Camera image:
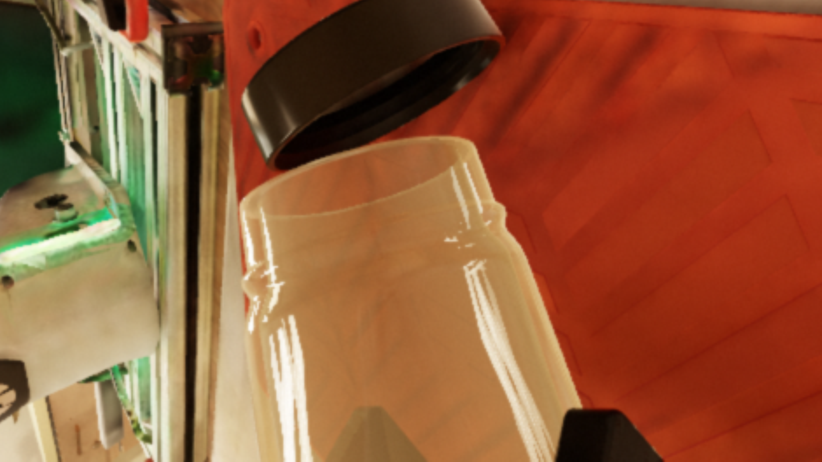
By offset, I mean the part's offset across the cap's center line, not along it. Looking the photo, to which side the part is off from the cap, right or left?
Left
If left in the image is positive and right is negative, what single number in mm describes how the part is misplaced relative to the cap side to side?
+11.3 mm
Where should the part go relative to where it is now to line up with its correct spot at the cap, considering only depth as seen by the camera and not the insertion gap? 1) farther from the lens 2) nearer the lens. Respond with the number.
2
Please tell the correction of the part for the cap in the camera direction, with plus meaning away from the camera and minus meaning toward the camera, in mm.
-3.0 mm
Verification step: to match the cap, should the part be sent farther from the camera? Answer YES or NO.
NO
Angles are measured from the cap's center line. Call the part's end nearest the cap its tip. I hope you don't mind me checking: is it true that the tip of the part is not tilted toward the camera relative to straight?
Yes
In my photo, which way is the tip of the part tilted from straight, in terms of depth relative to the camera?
Away from the camera
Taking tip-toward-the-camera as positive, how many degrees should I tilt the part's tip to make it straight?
10 degrees
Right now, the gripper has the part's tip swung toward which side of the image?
Right
